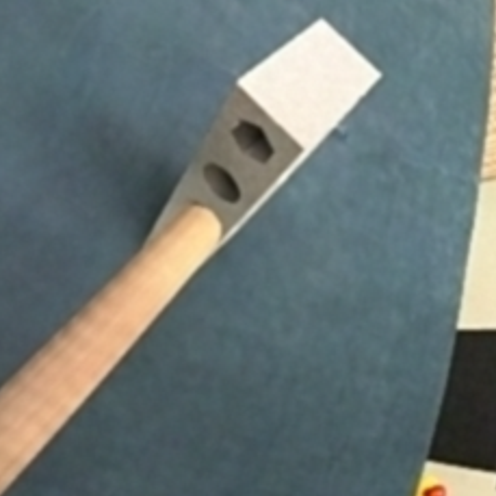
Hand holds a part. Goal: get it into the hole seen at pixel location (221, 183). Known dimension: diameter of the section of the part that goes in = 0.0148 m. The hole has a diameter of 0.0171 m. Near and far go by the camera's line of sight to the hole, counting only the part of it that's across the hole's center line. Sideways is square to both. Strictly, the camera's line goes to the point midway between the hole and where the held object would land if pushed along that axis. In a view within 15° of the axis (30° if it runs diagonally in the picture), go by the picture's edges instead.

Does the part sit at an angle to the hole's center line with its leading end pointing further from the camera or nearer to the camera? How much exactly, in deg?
21° further
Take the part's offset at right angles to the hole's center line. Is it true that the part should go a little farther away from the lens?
Yes
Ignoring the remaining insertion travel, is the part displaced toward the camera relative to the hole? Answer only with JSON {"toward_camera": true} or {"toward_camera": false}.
{"toward_camera": true}
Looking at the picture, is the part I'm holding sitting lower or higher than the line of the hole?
lower
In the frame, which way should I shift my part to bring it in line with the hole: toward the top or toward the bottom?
top
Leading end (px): (202, 222)
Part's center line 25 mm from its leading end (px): (161, 268)
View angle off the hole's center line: 61°
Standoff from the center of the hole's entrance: 21 mm
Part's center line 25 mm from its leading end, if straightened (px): (145, 273)
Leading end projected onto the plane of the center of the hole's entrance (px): (245, 184)
